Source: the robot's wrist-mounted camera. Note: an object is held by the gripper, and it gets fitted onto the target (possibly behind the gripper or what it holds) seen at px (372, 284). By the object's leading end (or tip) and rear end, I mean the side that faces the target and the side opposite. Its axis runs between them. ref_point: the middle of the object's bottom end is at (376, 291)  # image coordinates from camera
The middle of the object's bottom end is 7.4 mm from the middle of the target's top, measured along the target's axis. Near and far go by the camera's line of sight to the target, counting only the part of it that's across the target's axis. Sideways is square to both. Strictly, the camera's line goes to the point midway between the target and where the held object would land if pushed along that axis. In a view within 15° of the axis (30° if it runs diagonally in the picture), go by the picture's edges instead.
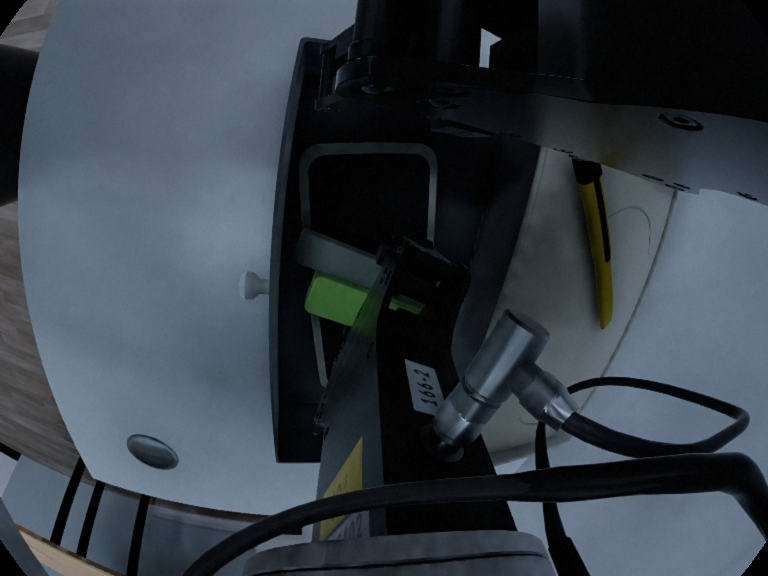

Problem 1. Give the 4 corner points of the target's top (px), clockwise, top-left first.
(296, 144), (439, 143), (423, 377), (321, 393)
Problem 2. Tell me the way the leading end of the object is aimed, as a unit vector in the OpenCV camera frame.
[-0.15, -0.40, 0.90]
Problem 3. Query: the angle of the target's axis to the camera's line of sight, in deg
28°
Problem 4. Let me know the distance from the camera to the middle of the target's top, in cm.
18.7 cm
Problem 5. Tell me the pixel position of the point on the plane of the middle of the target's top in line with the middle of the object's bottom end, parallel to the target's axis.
(373, 285)
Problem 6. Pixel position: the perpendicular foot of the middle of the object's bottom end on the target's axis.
(375, 290)
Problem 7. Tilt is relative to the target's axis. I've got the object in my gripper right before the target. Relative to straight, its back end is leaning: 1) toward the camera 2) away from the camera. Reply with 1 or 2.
1
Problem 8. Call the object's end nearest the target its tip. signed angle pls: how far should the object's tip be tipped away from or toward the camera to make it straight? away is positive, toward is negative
-4°
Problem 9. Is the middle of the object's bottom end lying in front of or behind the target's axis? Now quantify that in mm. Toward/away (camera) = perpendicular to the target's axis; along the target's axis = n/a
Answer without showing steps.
behind, 0.8 mm
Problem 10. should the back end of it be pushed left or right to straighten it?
right
